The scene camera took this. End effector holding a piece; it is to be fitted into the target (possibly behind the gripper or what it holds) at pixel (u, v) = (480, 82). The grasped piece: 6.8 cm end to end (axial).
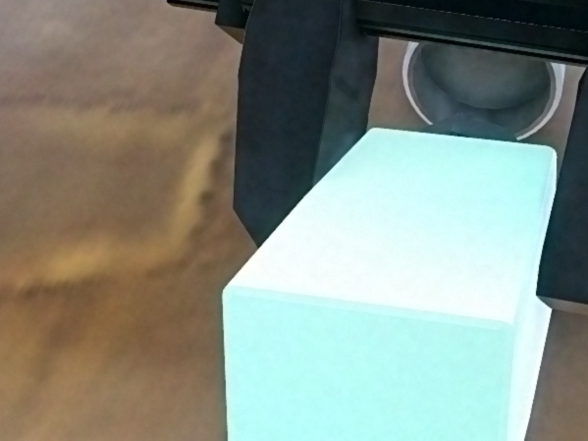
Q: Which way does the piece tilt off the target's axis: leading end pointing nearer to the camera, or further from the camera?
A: further

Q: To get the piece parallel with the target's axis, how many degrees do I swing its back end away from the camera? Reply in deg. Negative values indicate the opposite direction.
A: 10.3

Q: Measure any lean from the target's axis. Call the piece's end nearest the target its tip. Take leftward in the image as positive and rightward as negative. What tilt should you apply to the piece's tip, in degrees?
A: 6.5°

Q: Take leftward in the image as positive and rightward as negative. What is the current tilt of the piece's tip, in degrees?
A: -6.5°

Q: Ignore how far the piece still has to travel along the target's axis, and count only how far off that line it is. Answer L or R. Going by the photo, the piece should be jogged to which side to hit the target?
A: L

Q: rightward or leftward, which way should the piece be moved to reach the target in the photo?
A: leftward

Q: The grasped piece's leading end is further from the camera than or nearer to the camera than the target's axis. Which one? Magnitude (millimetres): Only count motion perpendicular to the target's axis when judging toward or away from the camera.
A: further, 3.7 mm

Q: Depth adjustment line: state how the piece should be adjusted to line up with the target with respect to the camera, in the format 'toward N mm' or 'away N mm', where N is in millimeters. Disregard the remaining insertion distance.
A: toward 3.7 mm
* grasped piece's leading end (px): [468, 175]
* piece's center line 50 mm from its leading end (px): [390, 340]
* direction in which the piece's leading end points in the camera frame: [0.26, -0.38, 0.89]
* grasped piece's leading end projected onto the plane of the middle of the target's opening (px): [484, 101]
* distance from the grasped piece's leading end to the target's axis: 3.9 mm
